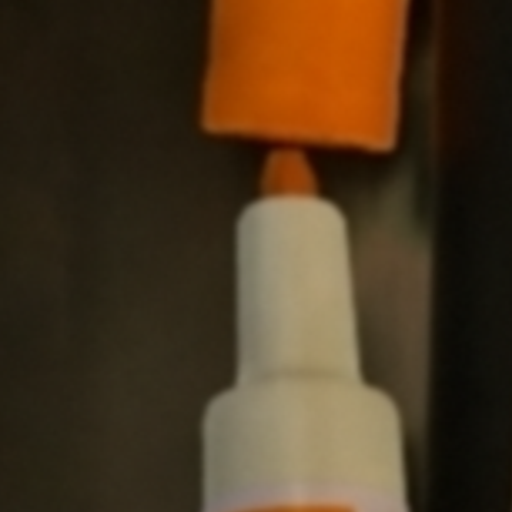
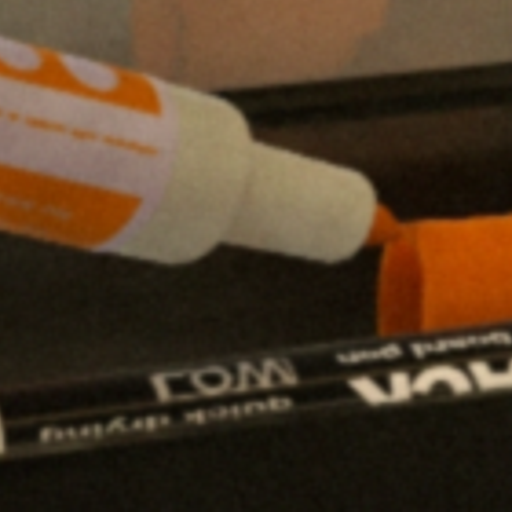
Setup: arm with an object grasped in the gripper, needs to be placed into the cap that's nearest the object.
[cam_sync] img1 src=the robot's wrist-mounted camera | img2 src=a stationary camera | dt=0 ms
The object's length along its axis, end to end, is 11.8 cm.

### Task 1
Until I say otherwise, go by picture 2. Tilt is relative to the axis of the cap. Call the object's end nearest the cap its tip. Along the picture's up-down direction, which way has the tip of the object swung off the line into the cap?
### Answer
Downward

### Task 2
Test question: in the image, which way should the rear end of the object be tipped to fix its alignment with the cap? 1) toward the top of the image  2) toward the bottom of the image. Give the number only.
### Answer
2

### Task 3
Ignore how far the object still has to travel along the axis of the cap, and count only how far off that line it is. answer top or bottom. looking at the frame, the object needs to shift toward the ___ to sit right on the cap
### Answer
bottom

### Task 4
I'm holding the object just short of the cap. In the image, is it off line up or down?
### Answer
up

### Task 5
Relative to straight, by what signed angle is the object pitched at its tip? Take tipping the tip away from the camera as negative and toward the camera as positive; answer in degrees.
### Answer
-21.3°

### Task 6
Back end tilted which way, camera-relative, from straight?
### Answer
Toward the camera.

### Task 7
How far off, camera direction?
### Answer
4.7 mm too close to the camera.
